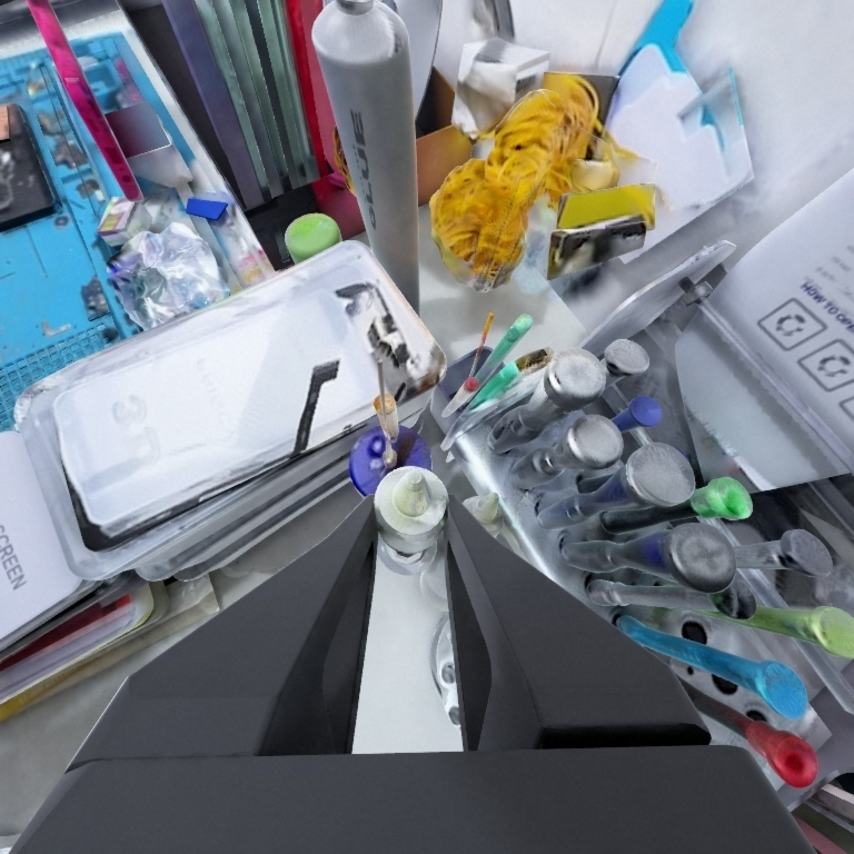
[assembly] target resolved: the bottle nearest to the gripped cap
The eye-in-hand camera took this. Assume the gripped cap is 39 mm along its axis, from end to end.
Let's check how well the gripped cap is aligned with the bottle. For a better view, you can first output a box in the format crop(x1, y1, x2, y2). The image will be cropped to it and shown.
crop(310, 470, 480, 640)
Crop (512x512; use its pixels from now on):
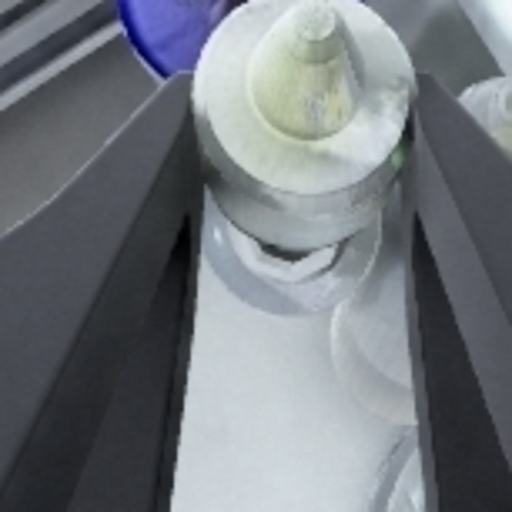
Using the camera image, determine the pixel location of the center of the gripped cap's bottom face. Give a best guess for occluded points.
(298, 149)
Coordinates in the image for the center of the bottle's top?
(288, 222)
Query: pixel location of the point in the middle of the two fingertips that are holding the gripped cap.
(304, 117)
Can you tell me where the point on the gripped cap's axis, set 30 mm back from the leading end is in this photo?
(303, 53)
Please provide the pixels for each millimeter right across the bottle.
6.2
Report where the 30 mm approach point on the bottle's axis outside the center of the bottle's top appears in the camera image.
(284, 232)
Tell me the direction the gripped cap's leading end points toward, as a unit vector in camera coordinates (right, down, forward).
[-0.06, 0.51, 0.86]
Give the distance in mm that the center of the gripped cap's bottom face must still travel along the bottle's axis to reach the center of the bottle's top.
Unclear from nearly end-on: roughly 40 to 59 mm. A side view would help.
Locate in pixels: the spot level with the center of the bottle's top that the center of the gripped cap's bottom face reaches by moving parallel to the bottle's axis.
(302, 156)
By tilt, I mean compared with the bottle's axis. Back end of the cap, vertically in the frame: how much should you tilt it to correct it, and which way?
15°, down
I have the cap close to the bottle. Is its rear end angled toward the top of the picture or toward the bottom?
Top
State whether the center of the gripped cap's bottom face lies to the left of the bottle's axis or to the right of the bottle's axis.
right
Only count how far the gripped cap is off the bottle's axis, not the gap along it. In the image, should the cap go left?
Yes
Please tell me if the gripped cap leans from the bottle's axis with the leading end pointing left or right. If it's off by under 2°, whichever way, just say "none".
none
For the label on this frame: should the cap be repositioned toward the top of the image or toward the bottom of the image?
Bottom
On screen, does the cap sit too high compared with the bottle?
Yes
